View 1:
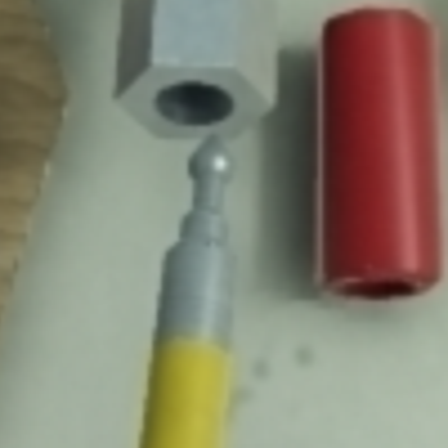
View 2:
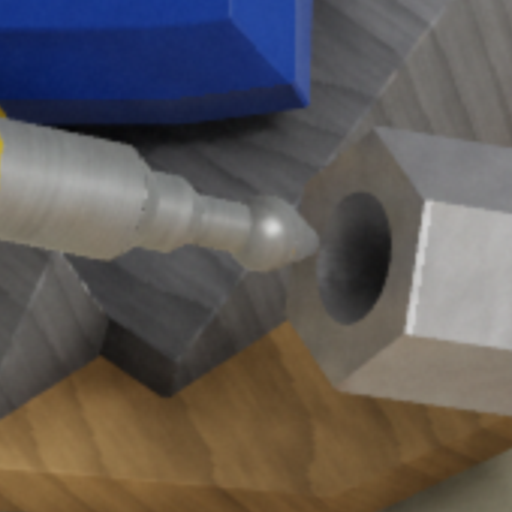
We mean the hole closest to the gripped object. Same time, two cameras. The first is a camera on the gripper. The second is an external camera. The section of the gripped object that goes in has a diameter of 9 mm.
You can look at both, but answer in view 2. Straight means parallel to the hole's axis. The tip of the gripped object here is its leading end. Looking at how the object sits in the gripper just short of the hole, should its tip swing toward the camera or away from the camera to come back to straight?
Its tip should swing 2° away from the camera.
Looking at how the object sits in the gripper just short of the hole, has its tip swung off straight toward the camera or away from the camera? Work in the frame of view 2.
Its tip has swung 2° toward the camera.
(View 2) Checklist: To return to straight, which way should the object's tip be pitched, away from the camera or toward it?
The tip should be pitched 2° away from the camera.
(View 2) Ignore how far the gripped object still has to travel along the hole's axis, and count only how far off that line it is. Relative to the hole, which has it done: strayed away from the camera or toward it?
toward
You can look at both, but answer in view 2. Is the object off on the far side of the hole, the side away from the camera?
No
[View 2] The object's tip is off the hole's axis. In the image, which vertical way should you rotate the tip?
Up
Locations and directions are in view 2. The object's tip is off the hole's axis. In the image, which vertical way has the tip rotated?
Down
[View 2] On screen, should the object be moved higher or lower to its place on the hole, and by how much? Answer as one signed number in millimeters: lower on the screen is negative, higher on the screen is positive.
-1 mm
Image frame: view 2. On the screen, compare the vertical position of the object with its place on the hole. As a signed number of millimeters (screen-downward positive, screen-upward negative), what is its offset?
-1 mm
